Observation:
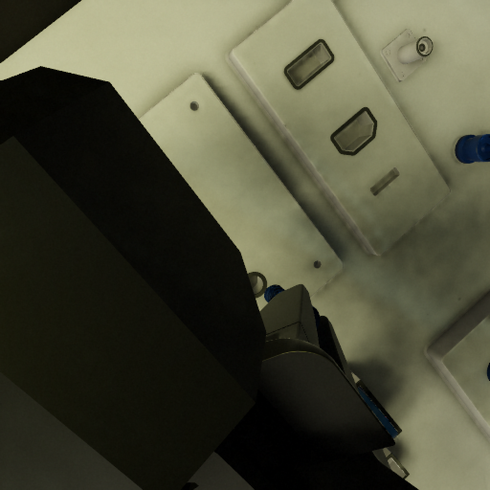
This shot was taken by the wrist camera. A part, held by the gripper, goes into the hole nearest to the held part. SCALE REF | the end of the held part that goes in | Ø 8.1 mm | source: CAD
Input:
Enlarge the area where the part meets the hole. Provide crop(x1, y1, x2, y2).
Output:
crop(210, 230, 310, 330)
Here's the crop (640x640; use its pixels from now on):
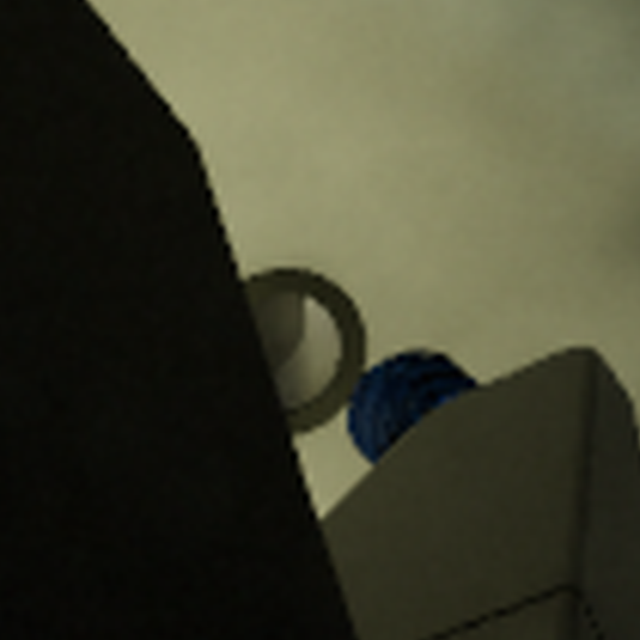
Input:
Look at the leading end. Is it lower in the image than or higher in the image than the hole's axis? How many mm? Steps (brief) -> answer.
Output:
Leading end at (406, 407), hole at (282, 354)
Gap along the axis ≈ 28.5 mm
Pushed straight in, it lands at (289, 301)
Its miss has a component of 51.8 px toward the top of the picture
Scale that way ≈ 13.58 px/mm
Offset = 51.8 / 13.58 = 3.8 mm
Answer: Higher, 3.8 mm
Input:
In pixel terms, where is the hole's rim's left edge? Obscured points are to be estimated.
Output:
(222, 357)
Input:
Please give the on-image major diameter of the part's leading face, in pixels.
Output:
133 px
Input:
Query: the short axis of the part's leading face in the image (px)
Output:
115 px
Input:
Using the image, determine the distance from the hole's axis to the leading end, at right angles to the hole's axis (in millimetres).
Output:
3.8 mm
